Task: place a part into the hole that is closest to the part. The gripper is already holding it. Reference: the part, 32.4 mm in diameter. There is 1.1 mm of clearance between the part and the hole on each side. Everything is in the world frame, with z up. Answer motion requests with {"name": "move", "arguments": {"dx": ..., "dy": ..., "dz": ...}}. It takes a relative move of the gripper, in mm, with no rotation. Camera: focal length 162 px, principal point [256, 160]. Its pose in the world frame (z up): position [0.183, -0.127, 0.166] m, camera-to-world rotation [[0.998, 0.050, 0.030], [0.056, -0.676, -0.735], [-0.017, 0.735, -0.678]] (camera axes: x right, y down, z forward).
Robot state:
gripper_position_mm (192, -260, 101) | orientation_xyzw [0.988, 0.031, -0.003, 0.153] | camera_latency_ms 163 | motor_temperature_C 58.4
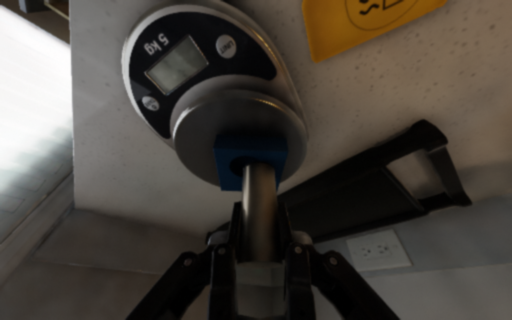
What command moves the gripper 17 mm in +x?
{"name": "move", "arguments": {"dx": 17, "dy": 0, "dz": 0}}
